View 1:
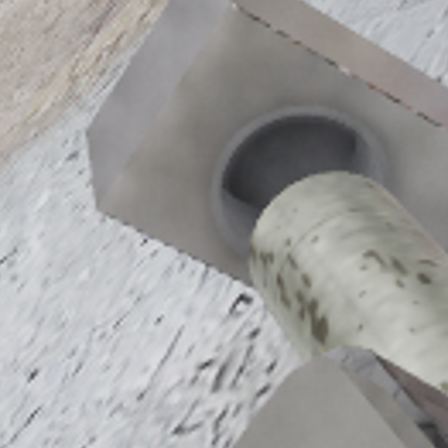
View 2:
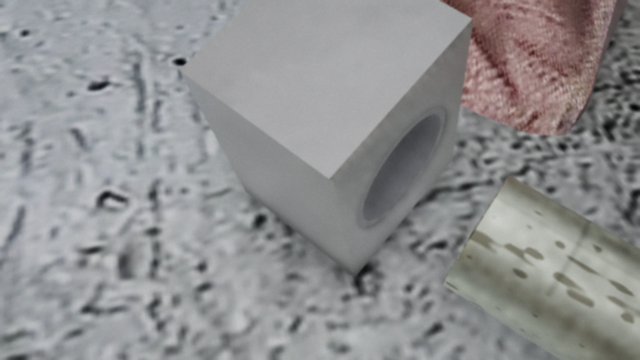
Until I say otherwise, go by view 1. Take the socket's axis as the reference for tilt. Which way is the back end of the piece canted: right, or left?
It's canted right.
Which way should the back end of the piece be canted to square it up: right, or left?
It should be canted left.
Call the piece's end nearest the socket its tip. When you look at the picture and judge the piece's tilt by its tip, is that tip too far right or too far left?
The tip is too far left.
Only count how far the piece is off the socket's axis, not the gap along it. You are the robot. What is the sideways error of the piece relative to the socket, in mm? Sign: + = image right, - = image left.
+1 mm
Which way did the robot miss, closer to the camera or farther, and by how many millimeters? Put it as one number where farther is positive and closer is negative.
+3 mm
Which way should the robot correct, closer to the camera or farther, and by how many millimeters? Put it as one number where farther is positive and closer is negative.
-3 mm
